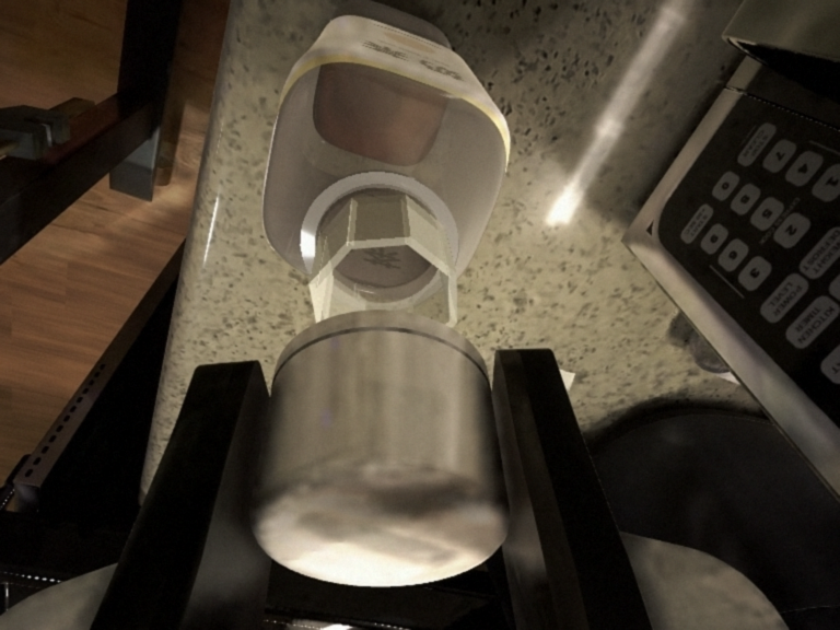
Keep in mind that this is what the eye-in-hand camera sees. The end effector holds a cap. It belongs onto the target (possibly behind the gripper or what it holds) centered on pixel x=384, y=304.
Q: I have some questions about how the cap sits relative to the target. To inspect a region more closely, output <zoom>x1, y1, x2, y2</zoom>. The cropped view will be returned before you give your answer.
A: <zoom>130, 180, 570, 620</zoom>
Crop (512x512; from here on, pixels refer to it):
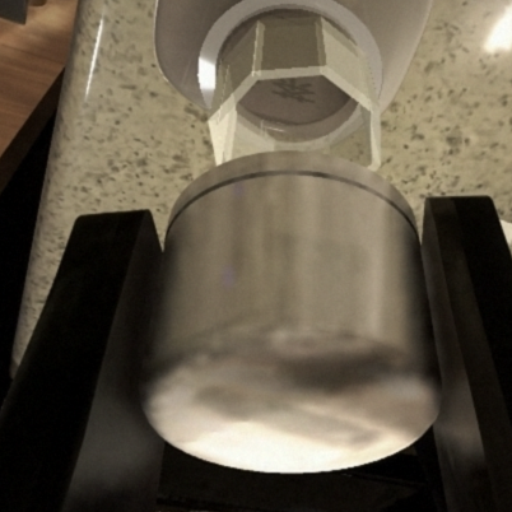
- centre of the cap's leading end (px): [294, 239]
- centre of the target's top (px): [296, 144]
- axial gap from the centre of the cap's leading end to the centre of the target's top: 18.2 mm
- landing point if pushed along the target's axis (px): [293, 158]
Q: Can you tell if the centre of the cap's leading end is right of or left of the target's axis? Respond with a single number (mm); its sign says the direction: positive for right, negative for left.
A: -0.4
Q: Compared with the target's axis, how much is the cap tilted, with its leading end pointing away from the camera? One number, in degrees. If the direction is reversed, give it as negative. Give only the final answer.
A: -9
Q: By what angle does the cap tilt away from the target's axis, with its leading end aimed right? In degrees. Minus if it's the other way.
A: +1
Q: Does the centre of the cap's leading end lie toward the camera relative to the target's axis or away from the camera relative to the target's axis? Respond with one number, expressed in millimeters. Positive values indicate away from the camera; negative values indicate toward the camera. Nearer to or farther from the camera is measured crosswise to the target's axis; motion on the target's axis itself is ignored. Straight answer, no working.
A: +2.5
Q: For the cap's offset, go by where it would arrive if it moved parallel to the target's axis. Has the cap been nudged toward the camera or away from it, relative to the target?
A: Away from it
